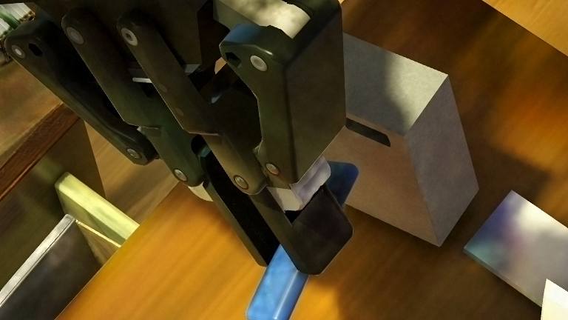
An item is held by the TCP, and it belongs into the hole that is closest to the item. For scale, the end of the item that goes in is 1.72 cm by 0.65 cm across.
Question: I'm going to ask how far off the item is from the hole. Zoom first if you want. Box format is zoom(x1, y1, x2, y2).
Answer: zoom(160, 30, 430, 300)
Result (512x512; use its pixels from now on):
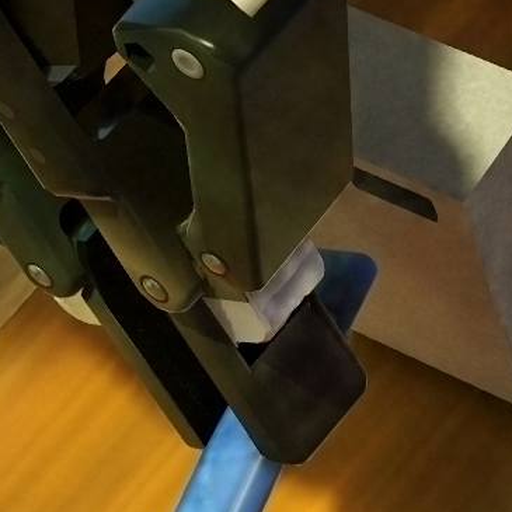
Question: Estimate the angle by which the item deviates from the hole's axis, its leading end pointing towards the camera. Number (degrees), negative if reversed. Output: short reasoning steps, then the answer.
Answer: If it were straight, the item would be seen about 68° from end-on
It's seen about 74° from end-on
Its back end leans 74 - 68 = 6° away from the camera, so its leading end points towards the camera
Final answer: 6
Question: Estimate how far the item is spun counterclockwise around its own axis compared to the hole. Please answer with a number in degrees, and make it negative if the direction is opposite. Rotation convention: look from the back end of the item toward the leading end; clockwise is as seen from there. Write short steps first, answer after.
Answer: Across its leading end, its midline runs from (333,244) to (355,261)
Matched to the hole, that would run from (340,246) to (349,260)
So it's rolled about 27° counterclockwise
Final answer: 27
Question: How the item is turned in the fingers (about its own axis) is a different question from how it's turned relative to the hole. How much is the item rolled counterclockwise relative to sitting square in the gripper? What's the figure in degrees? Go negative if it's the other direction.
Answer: 4
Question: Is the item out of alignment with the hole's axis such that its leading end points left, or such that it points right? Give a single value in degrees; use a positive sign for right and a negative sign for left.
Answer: -9
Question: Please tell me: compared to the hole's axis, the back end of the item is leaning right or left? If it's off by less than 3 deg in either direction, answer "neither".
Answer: right
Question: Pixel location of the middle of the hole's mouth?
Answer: (391,192)
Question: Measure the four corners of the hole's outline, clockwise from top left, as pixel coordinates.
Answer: (342,161), (432,199), (440,224), (352,186)
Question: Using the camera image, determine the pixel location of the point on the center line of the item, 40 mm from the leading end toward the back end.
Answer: (238,463)
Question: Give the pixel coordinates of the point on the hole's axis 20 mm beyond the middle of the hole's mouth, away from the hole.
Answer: (326,283)
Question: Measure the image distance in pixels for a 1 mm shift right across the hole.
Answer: 6.0
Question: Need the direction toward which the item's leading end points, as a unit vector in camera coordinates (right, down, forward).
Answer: [0.44, -0.86, 0.26]
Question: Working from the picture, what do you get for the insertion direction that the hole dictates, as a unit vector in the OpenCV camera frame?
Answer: [0.56, -0.75, 0.35]
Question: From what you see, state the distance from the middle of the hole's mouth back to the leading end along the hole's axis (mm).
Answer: 13.6 mm
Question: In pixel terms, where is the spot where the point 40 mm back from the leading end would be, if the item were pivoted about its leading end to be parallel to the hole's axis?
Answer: (210,439)
